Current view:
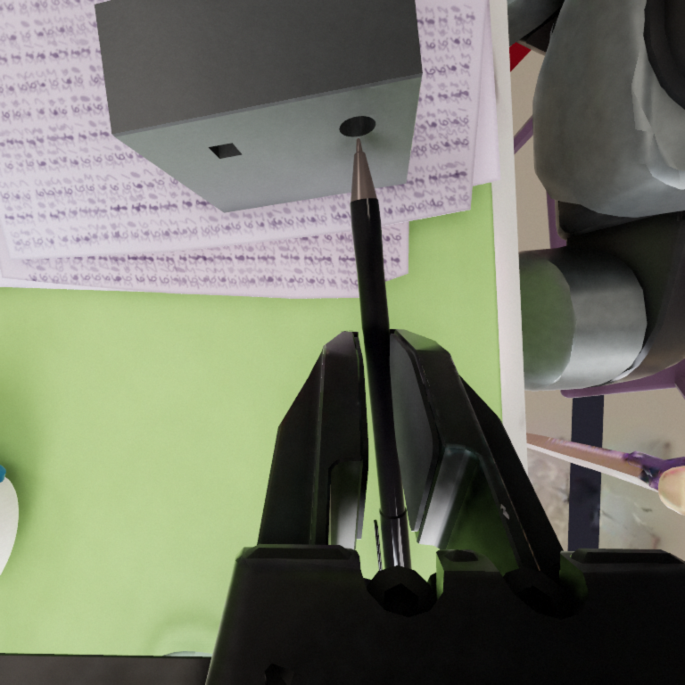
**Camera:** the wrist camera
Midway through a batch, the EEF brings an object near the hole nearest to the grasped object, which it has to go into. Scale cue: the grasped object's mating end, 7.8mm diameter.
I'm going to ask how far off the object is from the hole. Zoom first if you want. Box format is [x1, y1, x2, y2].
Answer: [290, 120, 450, 280]
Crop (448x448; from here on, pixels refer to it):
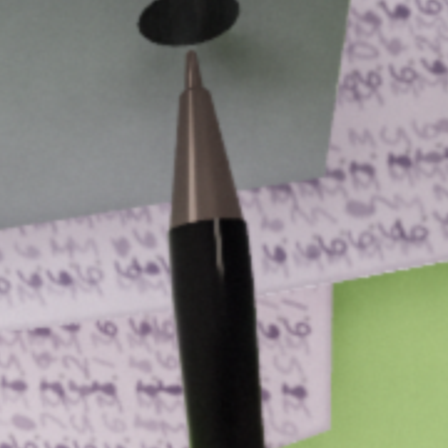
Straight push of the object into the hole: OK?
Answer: Not yet. Tilt the object's rear end 7.8° closer to the camera, pivoting on its leading end. Shift the object 0.0023 m closer to the camera. Then slide it straight in.
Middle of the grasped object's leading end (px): [190, 49]
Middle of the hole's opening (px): [188, 18]
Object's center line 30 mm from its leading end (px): [220, 376]
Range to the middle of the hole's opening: 10.8 cm
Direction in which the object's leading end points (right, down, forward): [-0.11, -0.98, -0.17]
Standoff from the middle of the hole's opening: 0.0016 m
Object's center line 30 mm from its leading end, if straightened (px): [226, 370]
